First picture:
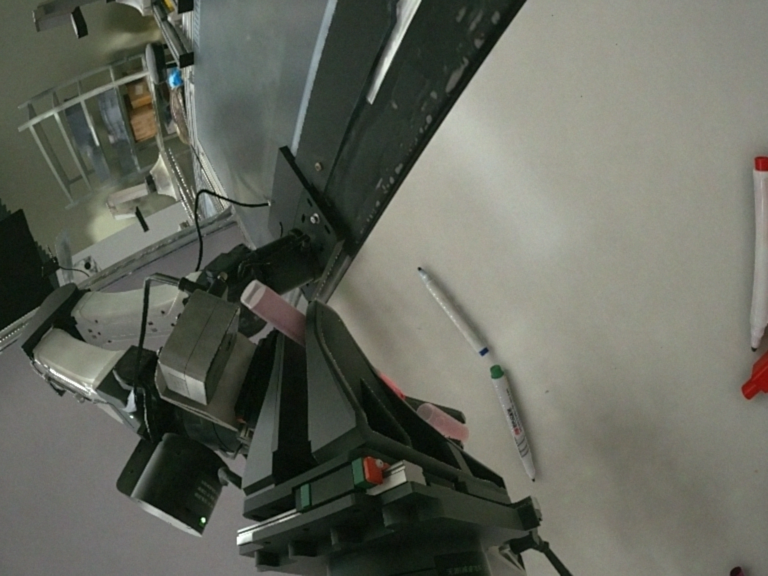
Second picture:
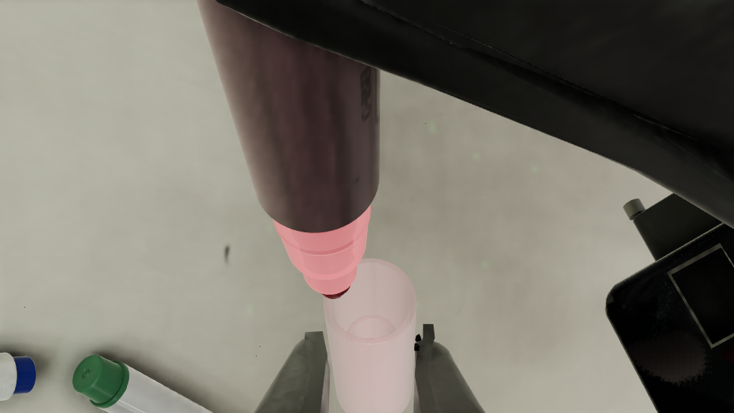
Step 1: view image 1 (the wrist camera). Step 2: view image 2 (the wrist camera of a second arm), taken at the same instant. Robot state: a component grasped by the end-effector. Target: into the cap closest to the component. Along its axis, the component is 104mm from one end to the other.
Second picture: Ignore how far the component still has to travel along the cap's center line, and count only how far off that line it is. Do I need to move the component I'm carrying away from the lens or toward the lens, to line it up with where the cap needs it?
I need to move it away from the lens.
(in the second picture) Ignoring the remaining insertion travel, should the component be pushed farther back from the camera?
Yes.
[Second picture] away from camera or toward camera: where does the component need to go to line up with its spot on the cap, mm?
away from camera, 4.2 mm
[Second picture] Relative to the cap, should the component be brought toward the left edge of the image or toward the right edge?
It should be brought toward the right edge.
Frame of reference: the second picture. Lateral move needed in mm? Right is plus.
4.1 mm
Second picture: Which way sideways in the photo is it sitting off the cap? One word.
left
